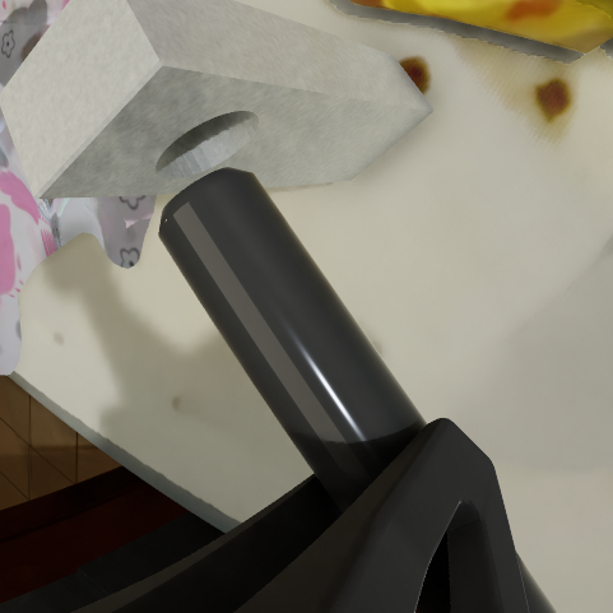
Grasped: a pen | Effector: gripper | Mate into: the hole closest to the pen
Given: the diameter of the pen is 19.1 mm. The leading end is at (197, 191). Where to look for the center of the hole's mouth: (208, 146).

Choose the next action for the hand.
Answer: Swing the pen's rear end 5° to the left and 6° nearer to the camera, pivoting on its leading end. Move the pen 5 mm to the right and 3 mm further from the camera. Then push it straight in.

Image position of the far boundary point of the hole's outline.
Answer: (216, 165)

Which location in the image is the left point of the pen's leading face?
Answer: (156, 218)

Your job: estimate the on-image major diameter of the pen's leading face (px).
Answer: 98

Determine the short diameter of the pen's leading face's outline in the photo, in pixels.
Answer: 22

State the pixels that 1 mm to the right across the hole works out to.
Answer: 5.6

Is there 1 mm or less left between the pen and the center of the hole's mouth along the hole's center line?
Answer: No

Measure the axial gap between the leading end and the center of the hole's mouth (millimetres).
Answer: 8

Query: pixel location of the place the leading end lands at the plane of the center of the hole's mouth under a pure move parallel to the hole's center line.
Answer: (178, 155)

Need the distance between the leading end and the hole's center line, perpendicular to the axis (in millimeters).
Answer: 6
